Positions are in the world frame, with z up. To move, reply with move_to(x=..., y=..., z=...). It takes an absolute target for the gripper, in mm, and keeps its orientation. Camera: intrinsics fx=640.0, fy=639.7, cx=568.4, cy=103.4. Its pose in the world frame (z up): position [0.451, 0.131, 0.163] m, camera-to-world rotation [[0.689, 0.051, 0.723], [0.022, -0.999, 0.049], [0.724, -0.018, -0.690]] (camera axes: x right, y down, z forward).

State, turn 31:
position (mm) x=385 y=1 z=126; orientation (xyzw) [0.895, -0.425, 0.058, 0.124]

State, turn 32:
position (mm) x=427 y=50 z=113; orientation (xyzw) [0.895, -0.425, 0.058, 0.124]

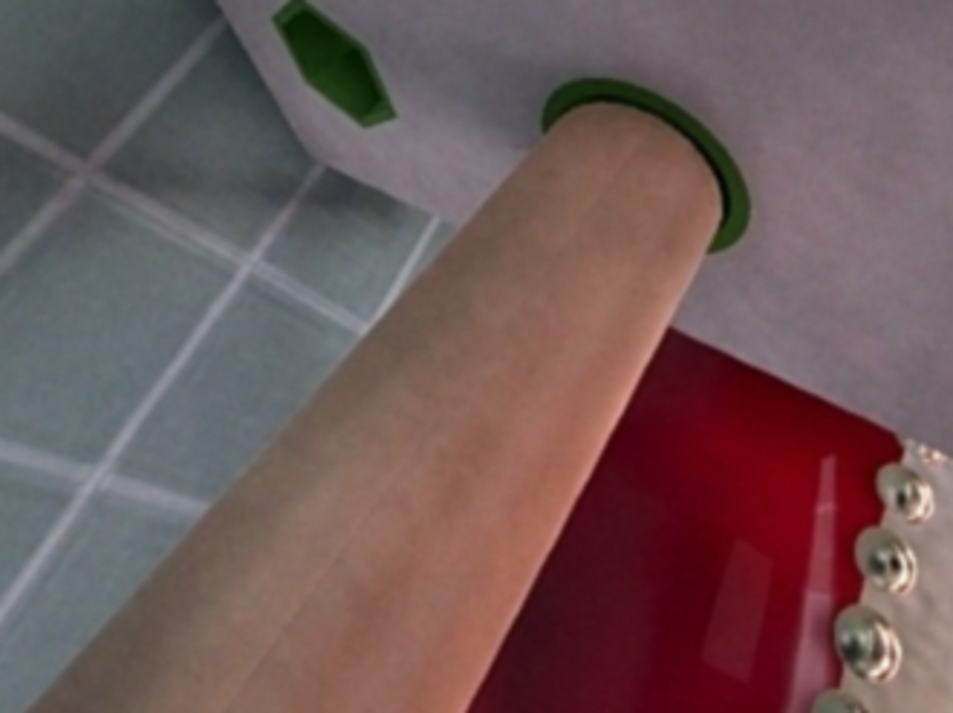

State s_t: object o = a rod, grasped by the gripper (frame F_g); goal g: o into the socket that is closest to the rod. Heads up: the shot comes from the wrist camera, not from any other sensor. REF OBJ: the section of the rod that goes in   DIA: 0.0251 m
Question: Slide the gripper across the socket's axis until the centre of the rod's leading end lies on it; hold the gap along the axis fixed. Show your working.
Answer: Now at x=427 y=50 z=113
Move by x=2 y=-2 z=-3
x: 427 + 2 = 429
y: 50 - 2 = 48
z: 113 - 3 = 110
Final answer: move_to(x=429, y=48, z=110)
